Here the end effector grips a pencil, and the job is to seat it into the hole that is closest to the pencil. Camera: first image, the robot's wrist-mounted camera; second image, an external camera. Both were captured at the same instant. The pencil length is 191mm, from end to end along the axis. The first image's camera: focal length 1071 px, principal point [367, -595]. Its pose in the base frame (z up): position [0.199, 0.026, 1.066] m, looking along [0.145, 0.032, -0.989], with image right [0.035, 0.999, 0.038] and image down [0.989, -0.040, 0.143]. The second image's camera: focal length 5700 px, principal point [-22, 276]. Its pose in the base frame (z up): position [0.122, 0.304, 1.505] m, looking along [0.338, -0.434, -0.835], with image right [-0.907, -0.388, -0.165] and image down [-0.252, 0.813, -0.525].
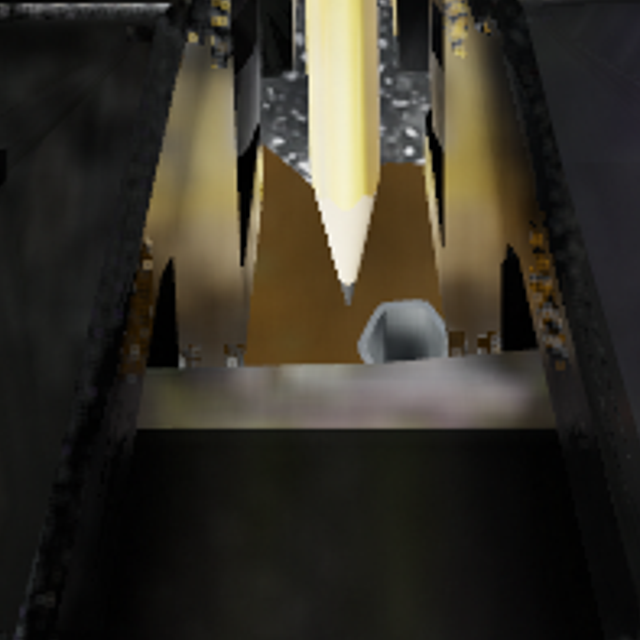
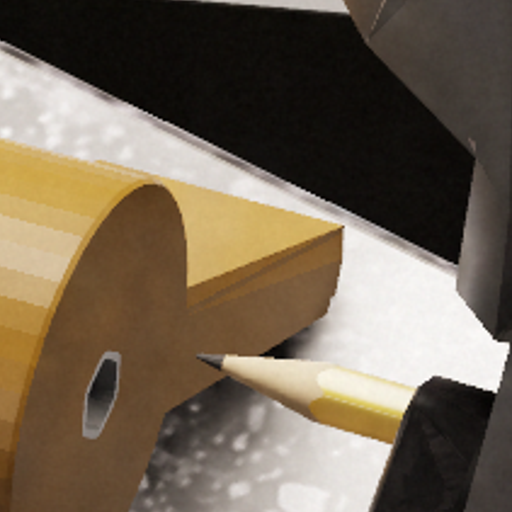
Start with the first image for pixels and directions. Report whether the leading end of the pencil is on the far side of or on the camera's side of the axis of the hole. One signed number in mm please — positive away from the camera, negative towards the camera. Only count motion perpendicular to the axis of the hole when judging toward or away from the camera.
-3.4
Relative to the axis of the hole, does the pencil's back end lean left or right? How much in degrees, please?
right, 1°
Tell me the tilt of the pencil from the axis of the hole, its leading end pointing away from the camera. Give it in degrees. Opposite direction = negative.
0
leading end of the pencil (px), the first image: [348, 303]
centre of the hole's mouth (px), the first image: [406, 343]
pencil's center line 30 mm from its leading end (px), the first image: [342, 59]
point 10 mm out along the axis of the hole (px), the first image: [403, 267]
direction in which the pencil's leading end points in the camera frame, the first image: [0.02, 0.99, 0.15]
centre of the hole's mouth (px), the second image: [101, 394]
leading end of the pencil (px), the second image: [196, 355]
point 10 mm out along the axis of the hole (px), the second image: [183, 418]
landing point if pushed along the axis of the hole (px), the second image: [118, 333]
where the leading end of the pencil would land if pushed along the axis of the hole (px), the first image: [352, 377]
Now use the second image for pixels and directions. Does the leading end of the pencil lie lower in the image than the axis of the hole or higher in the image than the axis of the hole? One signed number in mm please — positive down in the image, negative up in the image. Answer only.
-7.1
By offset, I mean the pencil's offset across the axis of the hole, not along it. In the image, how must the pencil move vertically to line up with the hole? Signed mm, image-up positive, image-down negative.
-7.1 mm
